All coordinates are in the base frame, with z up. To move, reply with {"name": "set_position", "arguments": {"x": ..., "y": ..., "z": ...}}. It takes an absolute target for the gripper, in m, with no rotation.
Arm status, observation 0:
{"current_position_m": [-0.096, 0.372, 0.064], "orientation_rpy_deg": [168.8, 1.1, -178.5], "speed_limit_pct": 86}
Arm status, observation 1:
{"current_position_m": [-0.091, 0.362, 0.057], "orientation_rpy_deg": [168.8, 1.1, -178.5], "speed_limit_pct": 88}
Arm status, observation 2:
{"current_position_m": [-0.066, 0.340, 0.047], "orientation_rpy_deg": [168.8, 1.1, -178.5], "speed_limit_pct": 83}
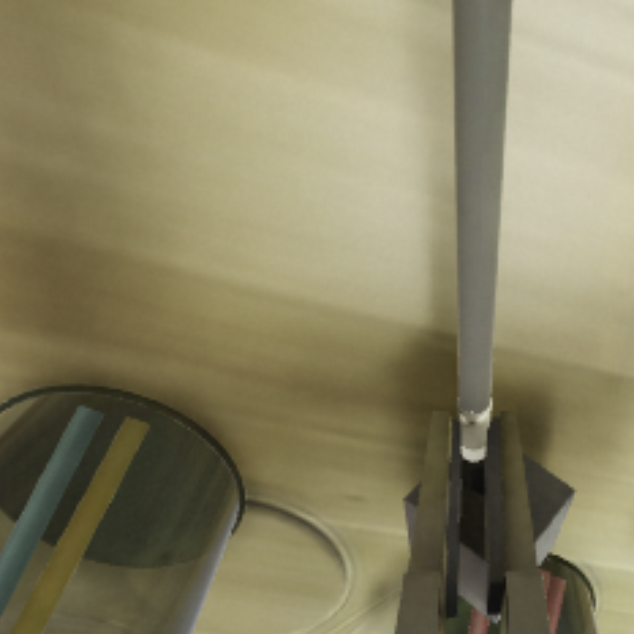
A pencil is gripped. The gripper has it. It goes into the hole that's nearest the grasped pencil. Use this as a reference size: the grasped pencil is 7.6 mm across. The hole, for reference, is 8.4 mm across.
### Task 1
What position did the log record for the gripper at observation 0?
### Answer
[-0.096, 0.372, 0.064]
